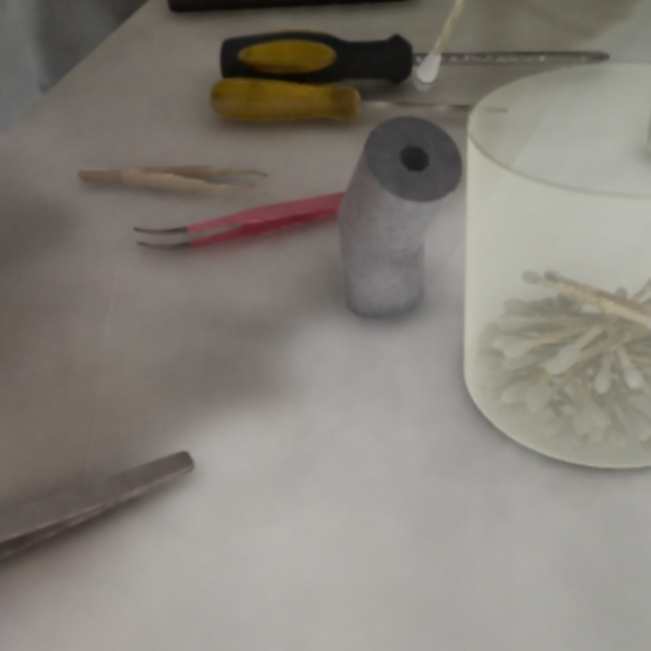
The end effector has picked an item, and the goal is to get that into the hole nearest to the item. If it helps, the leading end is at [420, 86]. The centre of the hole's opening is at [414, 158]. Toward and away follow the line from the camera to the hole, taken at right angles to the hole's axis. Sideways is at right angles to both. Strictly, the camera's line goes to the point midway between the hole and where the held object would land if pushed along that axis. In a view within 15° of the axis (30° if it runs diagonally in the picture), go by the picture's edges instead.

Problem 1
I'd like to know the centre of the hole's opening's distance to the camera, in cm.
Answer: 23.9 cm
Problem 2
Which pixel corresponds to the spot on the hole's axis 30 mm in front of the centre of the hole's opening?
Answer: [449, 91]
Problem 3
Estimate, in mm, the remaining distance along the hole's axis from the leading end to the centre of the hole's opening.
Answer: 27 mm
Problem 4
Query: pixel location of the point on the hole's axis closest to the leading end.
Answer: [446, 97]
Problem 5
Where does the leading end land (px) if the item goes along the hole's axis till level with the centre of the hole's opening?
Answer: [391, 148]
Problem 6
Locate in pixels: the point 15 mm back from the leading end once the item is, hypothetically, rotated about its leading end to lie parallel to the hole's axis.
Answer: [439, 46]
